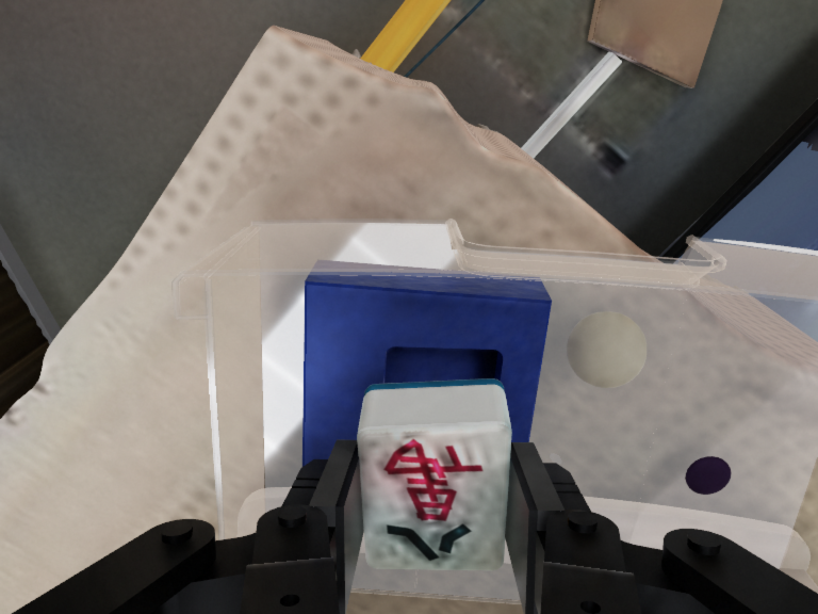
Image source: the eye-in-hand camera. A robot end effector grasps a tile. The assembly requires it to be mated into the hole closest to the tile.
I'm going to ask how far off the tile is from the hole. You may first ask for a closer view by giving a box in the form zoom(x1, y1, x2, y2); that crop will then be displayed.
zoom(270, 230, 630, 590)
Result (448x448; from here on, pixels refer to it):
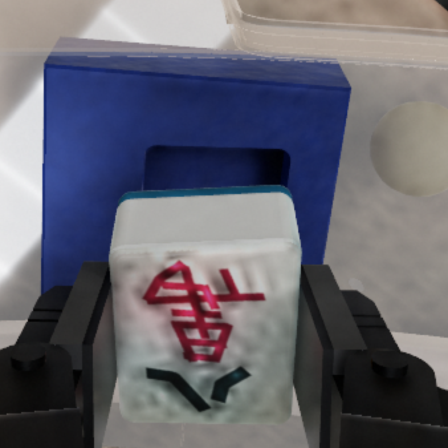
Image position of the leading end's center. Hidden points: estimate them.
[204, 273]
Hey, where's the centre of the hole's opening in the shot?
[209, 228]
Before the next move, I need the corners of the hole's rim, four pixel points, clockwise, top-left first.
[144, 139], [292, 150], [270, 312], [134, 301]
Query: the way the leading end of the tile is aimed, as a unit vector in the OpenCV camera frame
[0.03, -0.45, 0.89]
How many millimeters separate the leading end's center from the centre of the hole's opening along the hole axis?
30.4 mm
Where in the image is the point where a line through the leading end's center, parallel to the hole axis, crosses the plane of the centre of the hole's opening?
[204, 202]
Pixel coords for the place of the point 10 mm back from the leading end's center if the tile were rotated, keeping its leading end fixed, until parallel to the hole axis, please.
[205, 303]
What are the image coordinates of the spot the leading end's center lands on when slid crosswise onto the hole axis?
[211, 303]
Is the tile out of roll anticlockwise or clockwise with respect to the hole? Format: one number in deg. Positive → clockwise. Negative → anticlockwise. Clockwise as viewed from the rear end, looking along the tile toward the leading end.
-5
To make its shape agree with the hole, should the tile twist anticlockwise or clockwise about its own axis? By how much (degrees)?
5° clockwise
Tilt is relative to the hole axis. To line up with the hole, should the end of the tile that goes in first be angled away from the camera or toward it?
away
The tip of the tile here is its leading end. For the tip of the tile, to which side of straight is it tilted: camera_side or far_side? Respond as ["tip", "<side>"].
["tip", "camera_side"]
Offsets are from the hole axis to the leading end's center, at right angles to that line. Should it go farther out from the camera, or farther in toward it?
Farther out from the camera, 7.1 mm.
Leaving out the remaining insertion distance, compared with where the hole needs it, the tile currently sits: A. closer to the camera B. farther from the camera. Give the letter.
A
